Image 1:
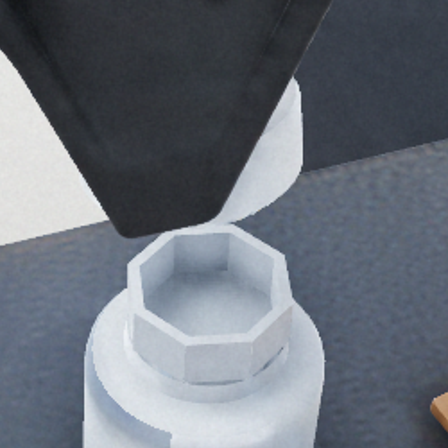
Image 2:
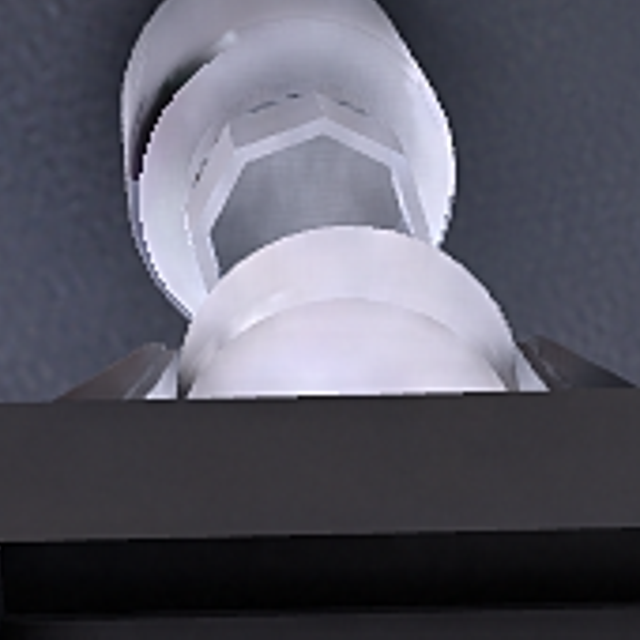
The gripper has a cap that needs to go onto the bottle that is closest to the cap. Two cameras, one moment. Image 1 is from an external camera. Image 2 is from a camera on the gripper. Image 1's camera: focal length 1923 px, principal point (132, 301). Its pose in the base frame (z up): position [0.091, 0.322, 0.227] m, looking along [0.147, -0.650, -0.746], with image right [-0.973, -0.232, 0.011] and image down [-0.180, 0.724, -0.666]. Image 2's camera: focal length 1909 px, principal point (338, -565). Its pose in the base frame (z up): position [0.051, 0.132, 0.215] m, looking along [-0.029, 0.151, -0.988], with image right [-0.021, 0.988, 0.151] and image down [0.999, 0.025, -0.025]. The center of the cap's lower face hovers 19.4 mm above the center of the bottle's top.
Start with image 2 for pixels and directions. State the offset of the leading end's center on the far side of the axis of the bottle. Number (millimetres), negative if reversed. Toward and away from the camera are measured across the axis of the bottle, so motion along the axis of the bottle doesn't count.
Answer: +3
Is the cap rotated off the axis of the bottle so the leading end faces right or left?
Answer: Right
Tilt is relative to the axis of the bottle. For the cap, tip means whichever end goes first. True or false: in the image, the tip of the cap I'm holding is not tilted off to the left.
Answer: True
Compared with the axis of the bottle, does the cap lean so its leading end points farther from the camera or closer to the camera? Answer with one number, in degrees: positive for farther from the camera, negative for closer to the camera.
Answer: -5
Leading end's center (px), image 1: (191, 171)
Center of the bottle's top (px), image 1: (209, 283)
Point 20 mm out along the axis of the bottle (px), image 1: (216, 172)
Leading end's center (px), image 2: (348, 377)
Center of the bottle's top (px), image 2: (313, 242)
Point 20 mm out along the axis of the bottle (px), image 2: (348, 341)
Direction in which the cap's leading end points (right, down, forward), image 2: [0.00, -0.12, 0.99]
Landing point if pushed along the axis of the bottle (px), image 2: (314, 276)
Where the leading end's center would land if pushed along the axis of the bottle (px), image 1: (186, 279)
